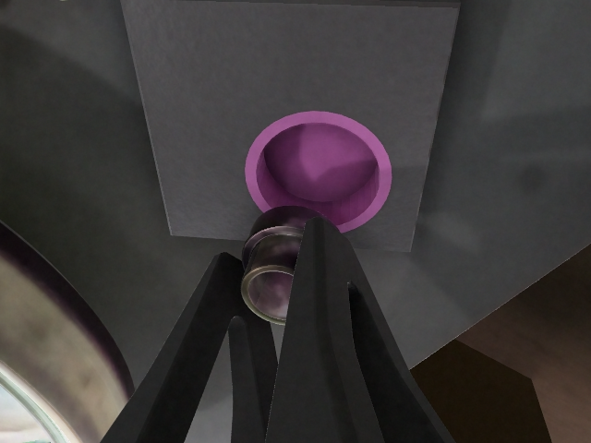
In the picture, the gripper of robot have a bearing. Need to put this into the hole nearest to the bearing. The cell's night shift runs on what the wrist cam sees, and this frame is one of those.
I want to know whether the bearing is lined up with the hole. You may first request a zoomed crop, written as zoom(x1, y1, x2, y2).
zoom(160, 10, 510, 360)
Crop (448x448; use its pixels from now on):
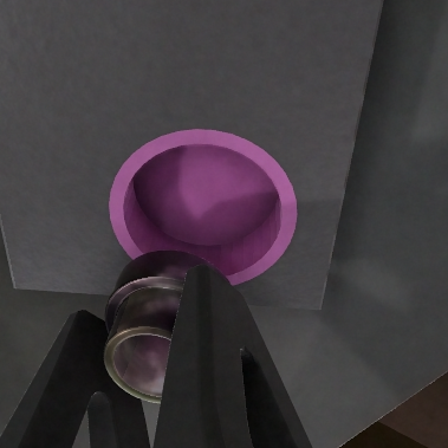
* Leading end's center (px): (176, 300)
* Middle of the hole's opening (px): (201, 216)
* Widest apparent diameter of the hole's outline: 159 px
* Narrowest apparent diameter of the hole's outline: 134 px
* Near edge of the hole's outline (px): (212, 144)
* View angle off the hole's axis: 33°
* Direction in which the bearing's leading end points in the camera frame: [0.21, -0.57, 0.80]
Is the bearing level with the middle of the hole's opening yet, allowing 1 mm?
No
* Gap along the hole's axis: 0.54 cm
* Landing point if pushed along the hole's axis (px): (179, 283)
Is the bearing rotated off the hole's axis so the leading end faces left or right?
Right
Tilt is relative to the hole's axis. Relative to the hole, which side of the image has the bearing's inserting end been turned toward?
Right
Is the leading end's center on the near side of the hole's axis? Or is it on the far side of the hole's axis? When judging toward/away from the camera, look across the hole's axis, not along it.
Far side
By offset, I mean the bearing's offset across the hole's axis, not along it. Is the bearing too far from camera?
Yes
